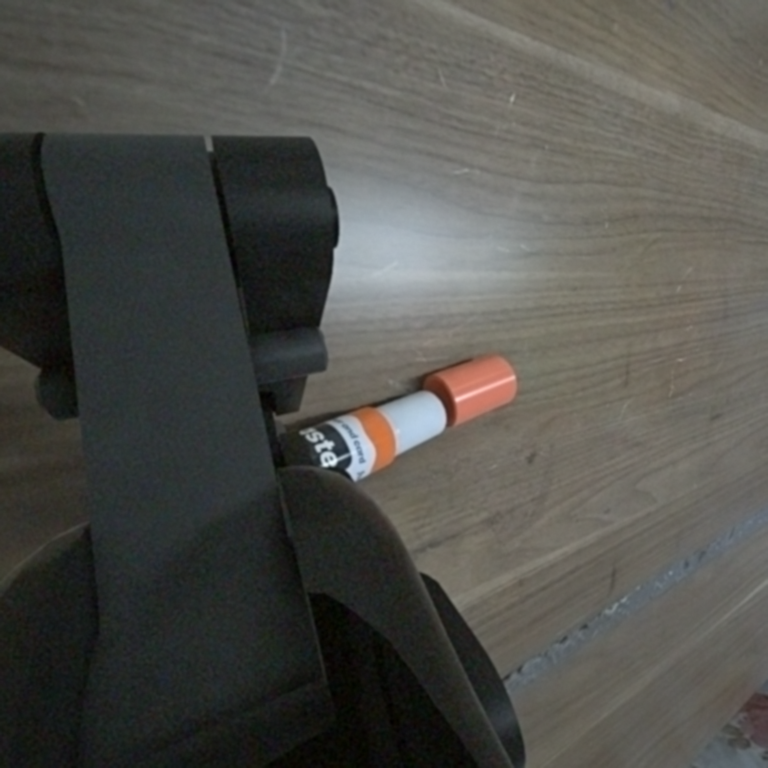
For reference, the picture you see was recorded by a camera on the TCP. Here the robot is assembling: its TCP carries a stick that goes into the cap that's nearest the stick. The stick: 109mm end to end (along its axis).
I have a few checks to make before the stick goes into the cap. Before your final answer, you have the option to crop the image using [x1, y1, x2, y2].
[280, 310, 510, 540]
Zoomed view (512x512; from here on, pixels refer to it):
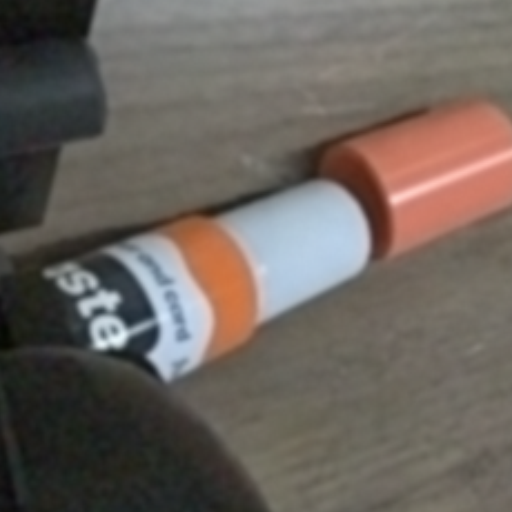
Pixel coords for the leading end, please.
(329, 229)
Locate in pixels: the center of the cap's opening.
(353, 204)
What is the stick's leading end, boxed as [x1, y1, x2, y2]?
[292, 180, 370, 278]
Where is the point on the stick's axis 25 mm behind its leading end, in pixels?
(239, 268)
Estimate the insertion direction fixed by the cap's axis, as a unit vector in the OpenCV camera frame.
[0.86, -0.29, 0.41]
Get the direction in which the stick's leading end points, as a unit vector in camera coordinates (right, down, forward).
[0.73, -0.24, 0.64]
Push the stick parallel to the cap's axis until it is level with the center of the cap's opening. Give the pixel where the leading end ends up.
(353, 219)
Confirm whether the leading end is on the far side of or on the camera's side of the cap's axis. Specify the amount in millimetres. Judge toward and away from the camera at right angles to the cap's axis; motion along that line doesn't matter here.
2 mm to the far side
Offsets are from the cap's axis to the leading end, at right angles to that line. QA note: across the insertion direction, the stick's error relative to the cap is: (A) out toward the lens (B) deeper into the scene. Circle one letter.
B
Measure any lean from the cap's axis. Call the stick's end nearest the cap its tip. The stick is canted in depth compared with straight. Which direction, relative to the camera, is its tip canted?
Away from the camera
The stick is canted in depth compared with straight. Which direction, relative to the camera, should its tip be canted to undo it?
Toward the camera
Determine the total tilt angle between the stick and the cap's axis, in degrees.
16
